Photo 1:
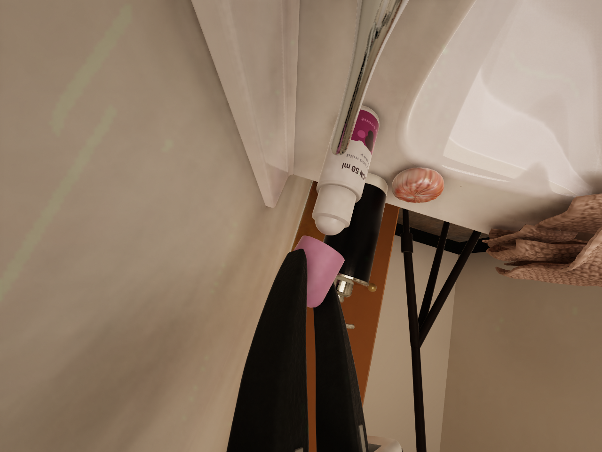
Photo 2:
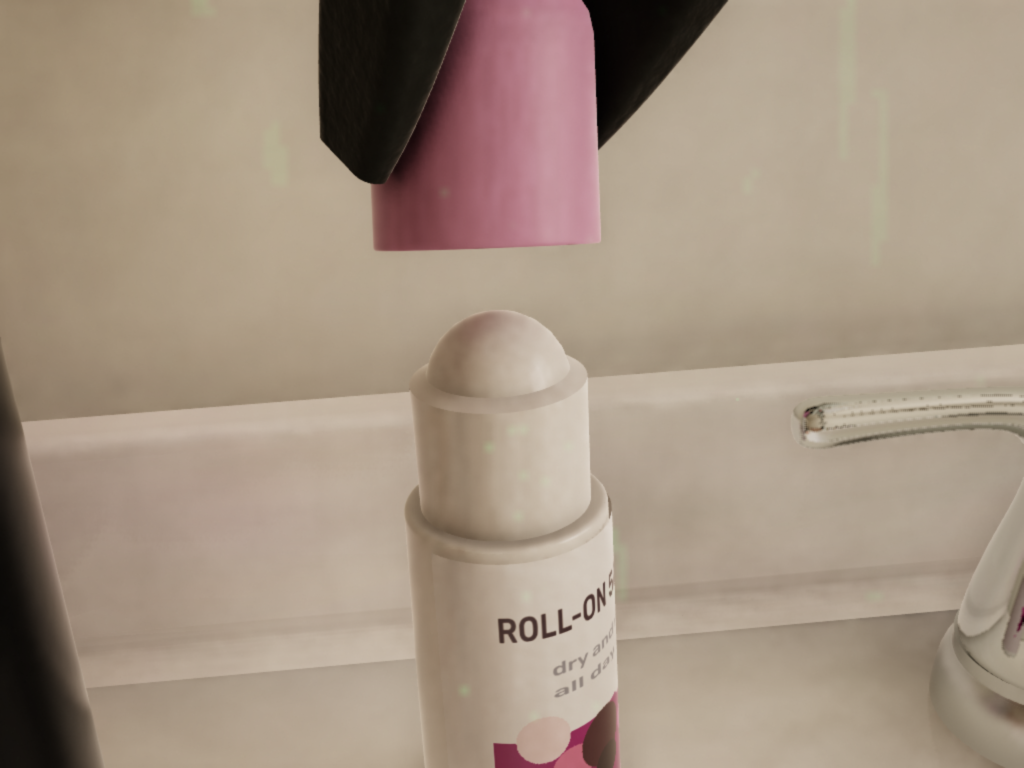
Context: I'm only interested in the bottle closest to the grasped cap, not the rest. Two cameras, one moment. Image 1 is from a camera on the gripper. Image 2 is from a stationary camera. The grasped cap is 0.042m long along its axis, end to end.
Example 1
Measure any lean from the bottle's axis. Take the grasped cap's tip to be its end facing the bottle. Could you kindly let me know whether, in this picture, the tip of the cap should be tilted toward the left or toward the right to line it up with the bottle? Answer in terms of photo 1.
The tip should be tilted toward the left.
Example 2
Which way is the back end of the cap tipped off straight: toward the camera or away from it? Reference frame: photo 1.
The back end is tipped toward the camera.
